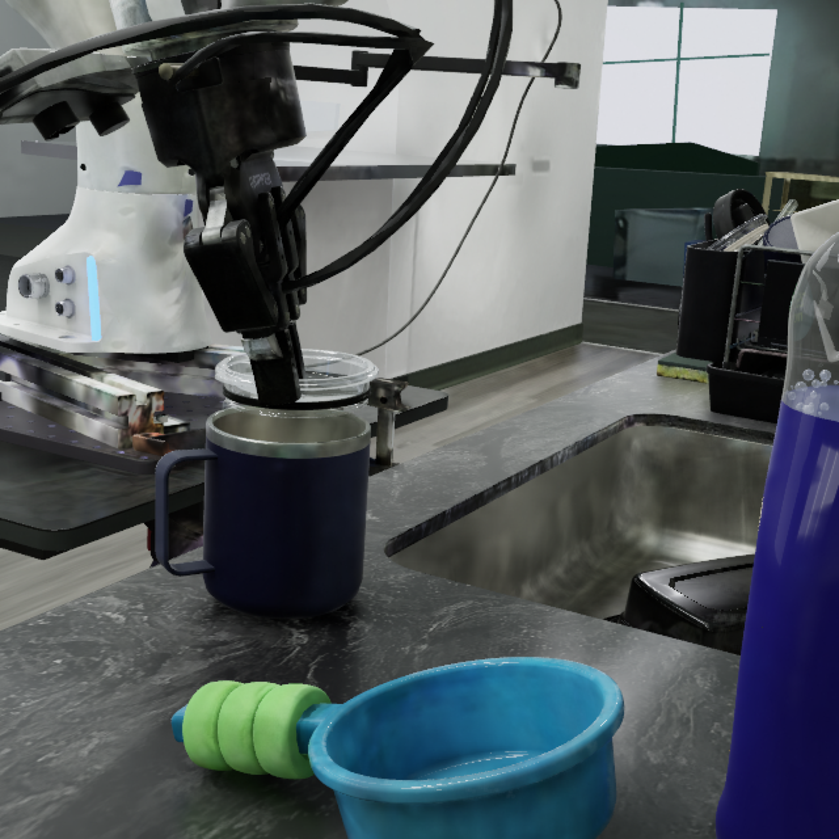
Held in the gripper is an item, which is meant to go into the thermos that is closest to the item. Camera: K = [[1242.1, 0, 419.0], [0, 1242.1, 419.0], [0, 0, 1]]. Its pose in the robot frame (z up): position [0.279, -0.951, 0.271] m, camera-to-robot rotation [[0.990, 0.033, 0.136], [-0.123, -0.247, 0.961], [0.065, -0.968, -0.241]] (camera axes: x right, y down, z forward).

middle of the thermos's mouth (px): [289, 422]
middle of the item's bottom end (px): [297, 402]
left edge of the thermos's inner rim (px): [211, 419]
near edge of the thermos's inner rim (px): [288, 442]
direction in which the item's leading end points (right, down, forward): [-0.03, 0.97, 0.25]
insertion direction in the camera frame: [-0.06, 0.97, 0.24]
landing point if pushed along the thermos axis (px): [296, 414]
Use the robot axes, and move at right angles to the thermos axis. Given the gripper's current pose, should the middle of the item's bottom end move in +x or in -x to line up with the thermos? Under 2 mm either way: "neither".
-x
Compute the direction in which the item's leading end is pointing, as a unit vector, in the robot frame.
[0.03, 0.00, -1.00]
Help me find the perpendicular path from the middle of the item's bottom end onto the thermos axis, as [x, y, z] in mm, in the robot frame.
[-4.5, -17.9, 0.0]
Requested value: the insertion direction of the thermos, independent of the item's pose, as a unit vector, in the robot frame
[0.00, 0.00, -1.00]
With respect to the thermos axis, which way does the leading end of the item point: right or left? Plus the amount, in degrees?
right, 2°
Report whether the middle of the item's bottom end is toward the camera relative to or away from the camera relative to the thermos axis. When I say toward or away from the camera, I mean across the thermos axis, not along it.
away
